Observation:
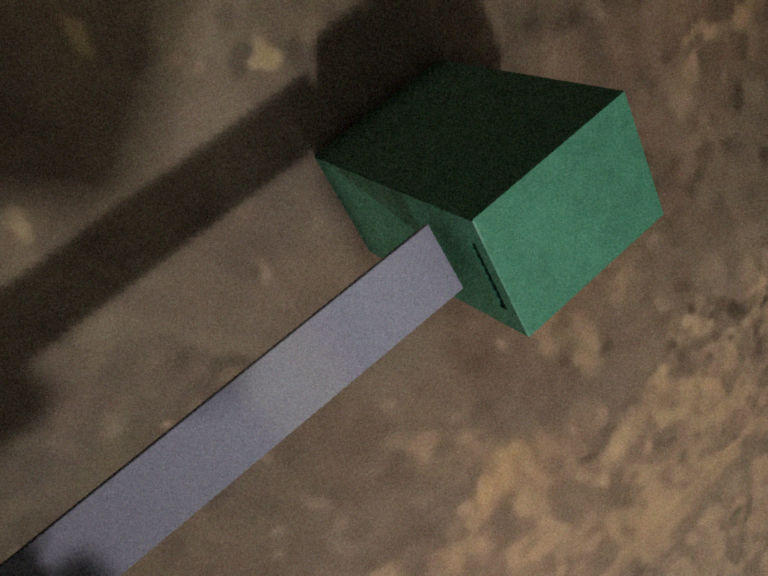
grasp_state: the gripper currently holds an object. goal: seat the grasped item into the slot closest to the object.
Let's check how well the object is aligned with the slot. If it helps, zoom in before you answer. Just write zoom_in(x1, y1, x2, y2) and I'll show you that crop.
zoom_in(250, 160, 590, 500)
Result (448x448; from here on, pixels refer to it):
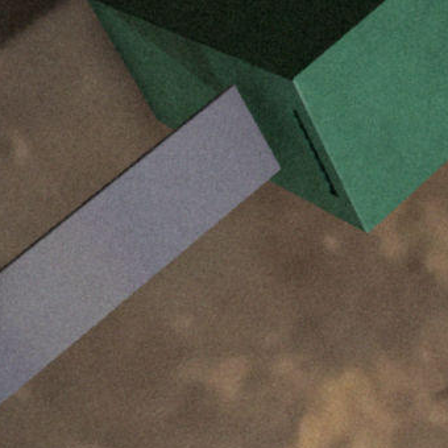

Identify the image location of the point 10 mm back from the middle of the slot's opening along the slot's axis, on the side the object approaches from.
(273, 188)

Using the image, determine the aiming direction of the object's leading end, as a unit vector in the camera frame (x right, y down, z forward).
[0.75, -0.61, 0.25]

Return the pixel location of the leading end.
(257, 127)

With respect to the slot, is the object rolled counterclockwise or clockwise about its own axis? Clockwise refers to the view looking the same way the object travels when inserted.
Counterclockwise

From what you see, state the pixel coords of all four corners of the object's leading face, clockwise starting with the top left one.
(232, 83), (235, 85), (280, 168), (277, 167)

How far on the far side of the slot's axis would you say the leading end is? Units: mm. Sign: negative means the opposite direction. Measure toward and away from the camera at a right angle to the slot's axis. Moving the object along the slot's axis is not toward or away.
+1.2

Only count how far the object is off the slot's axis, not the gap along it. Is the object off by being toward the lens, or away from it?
Away from the lens, 1.2 mm.

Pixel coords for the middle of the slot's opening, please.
(313, 153)

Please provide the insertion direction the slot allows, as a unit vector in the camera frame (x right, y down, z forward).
[0.74, -0.63, 0.24]

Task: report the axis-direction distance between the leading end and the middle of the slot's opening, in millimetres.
4.4

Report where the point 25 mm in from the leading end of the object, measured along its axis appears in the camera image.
(151, 213)

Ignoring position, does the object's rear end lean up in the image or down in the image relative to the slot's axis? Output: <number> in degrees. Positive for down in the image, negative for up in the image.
-1.1

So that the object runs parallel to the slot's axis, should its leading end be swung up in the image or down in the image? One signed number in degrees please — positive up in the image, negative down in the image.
+1.1

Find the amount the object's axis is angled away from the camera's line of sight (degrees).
71.3
